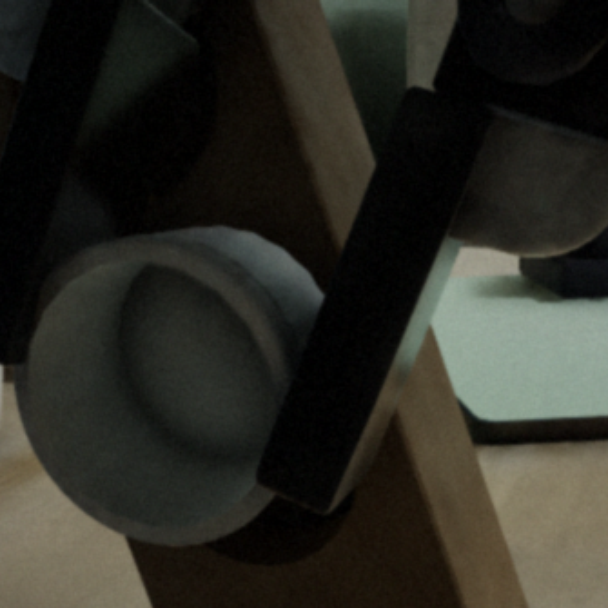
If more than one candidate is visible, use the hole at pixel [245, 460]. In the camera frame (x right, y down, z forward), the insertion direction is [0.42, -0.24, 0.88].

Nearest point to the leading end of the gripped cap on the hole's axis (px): (199, 504)
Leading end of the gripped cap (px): (225, 347)
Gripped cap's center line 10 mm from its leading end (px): (188, 371)
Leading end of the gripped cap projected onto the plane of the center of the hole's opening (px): (271, 318)
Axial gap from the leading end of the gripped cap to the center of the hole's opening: 14 mm
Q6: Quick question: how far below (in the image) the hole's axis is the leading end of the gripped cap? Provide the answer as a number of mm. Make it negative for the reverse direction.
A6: -20
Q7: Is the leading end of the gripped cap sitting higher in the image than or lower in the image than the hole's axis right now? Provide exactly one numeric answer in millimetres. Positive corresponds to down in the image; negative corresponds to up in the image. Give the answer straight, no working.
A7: -20
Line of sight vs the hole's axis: 31.5 deg
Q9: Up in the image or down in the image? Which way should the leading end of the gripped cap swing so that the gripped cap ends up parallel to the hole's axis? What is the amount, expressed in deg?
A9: 1.2 deg up
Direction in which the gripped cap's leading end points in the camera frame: [0.40, -0.22, 0.89]
